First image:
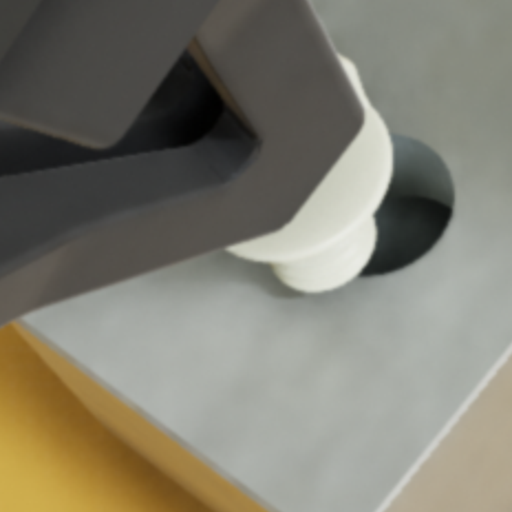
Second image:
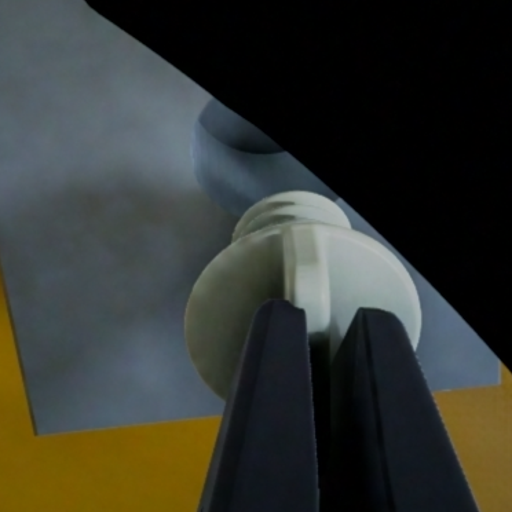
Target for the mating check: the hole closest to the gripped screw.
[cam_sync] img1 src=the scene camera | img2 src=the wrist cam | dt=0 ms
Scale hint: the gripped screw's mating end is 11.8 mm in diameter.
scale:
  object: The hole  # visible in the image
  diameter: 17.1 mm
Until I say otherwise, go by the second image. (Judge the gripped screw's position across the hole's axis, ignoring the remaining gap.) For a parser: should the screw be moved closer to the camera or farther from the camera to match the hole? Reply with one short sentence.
It should be moved closer to the camera.

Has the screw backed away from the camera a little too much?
Yes

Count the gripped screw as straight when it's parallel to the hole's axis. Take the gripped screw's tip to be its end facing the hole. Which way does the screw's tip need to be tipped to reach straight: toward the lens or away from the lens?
Toward the lens, by 3°.

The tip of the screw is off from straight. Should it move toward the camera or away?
toward
